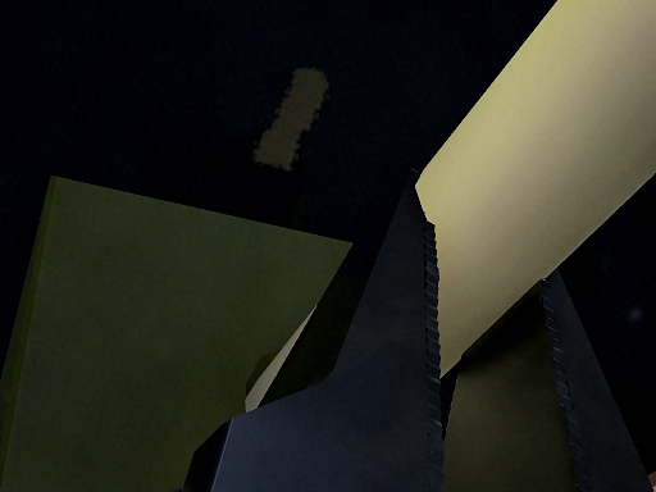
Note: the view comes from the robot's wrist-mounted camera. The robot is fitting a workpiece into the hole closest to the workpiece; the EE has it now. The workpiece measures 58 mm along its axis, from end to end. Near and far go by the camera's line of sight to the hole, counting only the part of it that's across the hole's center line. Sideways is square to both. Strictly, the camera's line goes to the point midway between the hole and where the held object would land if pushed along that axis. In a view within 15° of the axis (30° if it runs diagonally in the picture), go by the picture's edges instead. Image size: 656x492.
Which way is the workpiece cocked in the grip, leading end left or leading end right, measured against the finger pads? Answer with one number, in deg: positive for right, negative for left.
0
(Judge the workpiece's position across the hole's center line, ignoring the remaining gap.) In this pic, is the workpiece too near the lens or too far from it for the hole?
Too near
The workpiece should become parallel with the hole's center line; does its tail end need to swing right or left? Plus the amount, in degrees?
left, 5°
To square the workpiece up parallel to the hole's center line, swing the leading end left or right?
right
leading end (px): (300, 423)
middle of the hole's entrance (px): (316, 407)
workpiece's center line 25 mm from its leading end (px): (424, 287)
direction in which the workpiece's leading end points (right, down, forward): [-0.48, 0.65, 0.59]
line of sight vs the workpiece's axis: 43°
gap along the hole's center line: 7.0 mm
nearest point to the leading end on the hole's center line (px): (339, 376)
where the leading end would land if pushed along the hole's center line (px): (278, 455)
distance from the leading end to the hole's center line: 9.5 mm
